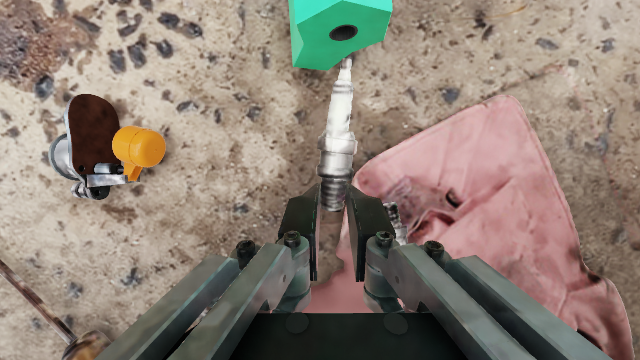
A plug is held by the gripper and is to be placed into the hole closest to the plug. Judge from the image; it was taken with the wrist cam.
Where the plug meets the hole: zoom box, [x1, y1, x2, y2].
[260, 0, 490, 230]
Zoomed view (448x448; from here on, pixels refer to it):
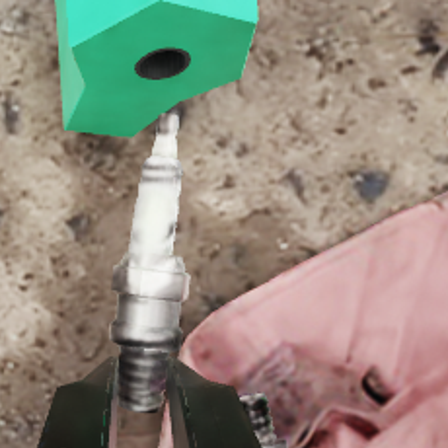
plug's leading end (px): (168, 116)
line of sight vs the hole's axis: 62°
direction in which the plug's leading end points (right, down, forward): [0.12, -0.98, -0.18]
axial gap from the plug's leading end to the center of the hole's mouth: 17.9 mm
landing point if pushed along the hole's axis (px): (164, 44)
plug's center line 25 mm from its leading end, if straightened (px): (173, 215)

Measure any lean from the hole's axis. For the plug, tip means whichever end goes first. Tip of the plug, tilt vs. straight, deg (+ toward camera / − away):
6°

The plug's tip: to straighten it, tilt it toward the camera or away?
Away, by 6°.

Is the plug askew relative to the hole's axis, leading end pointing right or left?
right

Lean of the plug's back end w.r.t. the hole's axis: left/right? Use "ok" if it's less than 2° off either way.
left

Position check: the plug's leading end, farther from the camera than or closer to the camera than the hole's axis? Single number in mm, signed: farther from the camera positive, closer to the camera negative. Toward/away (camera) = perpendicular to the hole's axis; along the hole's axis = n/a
-9.2

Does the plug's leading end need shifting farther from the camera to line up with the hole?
yes
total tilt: 13°
